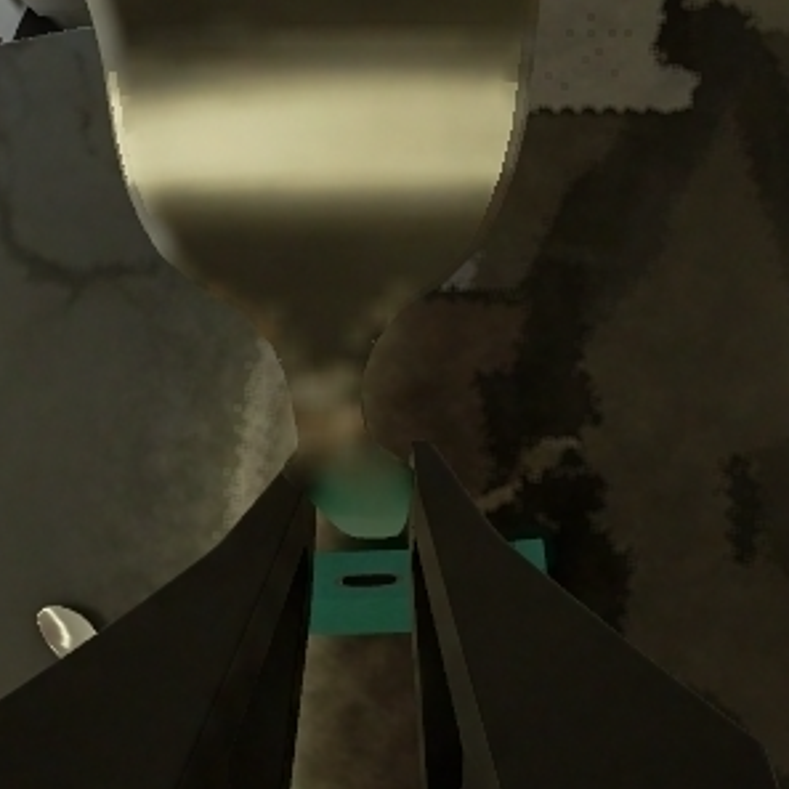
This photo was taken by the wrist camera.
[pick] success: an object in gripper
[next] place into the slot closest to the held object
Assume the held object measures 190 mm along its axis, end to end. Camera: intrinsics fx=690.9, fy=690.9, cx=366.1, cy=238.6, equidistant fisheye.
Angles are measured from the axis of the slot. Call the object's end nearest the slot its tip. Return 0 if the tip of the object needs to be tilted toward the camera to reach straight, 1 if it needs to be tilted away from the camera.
0
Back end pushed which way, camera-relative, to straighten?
Away from the camera.
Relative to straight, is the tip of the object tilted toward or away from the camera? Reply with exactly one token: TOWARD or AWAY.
AWAY
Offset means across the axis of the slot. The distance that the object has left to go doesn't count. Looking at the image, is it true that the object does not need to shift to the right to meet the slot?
Yes
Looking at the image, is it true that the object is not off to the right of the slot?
No
